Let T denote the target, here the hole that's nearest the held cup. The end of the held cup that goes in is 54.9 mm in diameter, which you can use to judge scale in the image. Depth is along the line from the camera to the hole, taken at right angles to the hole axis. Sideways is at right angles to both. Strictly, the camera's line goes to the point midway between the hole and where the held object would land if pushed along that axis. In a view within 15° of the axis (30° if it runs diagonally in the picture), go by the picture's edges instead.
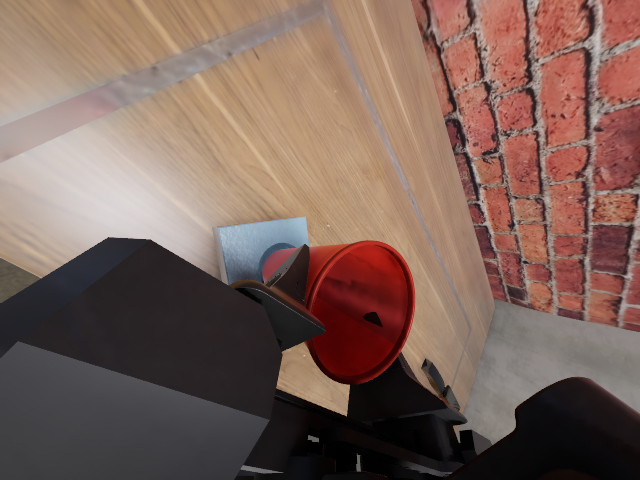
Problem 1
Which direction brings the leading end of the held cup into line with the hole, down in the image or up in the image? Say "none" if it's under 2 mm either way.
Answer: Up
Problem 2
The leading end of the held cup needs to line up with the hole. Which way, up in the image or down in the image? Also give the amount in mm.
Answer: Up, 3.6 mm
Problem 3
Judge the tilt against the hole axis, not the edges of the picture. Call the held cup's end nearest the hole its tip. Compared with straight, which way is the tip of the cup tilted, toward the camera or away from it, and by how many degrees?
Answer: Away from the camera, 7°
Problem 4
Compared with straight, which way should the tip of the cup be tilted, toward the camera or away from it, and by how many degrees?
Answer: Toward the camera, 7°
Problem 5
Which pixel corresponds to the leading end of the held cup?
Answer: (284, 271)
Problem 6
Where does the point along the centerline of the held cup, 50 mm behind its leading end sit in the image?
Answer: (303, 279)
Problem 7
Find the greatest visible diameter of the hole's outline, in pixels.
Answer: 49 px
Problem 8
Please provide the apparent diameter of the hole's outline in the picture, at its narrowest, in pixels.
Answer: 43 px
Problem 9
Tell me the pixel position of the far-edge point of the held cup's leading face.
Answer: (303, 278)
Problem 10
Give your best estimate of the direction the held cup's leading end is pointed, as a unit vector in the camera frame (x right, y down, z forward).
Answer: [-0.49, -0.01, 0.87]
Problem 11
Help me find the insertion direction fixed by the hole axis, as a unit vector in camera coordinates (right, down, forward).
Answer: [-0.59, -0.06, 0.81]
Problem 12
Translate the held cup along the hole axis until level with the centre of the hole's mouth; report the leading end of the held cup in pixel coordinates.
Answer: (281, 269)
